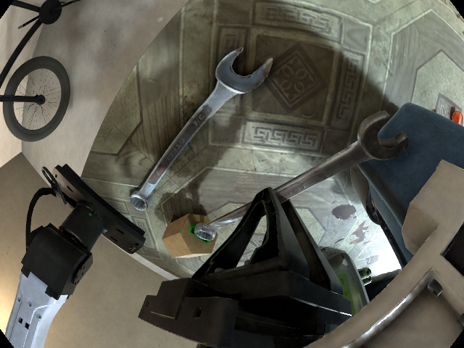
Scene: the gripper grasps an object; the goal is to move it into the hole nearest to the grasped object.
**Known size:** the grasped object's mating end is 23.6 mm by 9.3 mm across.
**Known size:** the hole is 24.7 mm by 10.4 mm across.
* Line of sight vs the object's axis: 33°
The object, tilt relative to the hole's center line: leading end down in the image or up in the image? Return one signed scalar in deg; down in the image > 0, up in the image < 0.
2
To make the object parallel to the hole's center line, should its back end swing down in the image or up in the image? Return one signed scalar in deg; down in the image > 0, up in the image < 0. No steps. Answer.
2
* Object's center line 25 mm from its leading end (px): [211, 229]
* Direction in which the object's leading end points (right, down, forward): [-0.63, 0.44, 0.64]
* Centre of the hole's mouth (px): [200, 233]
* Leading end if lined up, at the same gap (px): [201, 233]
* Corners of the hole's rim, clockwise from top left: [193, 224], [209, 235], [206, 242], [190, 231]
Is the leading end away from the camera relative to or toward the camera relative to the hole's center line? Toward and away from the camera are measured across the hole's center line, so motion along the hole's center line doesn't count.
Toward
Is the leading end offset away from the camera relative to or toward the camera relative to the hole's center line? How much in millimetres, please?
3.4 mm toward
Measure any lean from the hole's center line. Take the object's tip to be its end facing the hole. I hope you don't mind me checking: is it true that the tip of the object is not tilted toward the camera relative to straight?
Yes
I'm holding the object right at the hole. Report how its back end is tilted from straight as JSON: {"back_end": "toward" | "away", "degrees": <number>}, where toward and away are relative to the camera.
{"back_end": "toward", "degrees": 3}
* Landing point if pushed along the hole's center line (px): [198, 234]
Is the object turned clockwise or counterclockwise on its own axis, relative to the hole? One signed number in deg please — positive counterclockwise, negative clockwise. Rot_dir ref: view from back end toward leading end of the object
4
